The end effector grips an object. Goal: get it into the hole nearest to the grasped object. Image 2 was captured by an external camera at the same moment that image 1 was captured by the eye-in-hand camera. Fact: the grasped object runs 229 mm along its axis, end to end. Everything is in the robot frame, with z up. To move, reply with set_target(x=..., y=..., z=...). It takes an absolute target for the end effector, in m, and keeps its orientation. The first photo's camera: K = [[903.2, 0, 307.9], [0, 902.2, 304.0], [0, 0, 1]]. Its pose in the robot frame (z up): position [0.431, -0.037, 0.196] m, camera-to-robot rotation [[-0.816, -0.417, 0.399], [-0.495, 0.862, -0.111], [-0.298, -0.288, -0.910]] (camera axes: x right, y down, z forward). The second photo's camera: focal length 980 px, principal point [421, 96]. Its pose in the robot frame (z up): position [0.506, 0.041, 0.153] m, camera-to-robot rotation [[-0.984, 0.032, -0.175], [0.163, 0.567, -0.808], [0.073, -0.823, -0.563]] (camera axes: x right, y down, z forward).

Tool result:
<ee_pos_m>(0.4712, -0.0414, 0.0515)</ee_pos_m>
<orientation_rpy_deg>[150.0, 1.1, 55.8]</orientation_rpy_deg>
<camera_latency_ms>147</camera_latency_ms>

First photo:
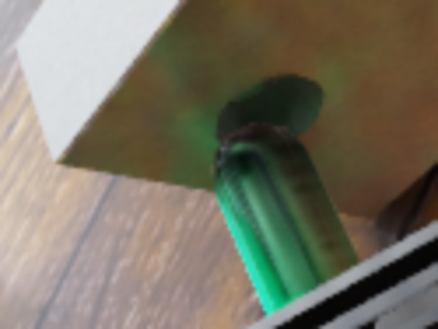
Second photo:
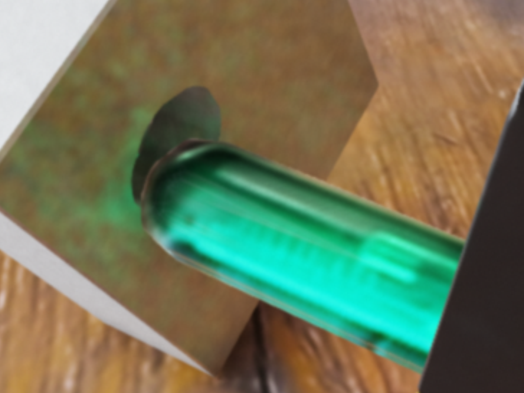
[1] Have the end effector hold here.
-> set_target(x=0.4712, y=-0.0414, z=0.0515)
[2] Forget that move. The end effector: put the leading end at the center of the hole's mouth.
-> set_target(x=0.4687, y=-0.0469, z=0.0526)
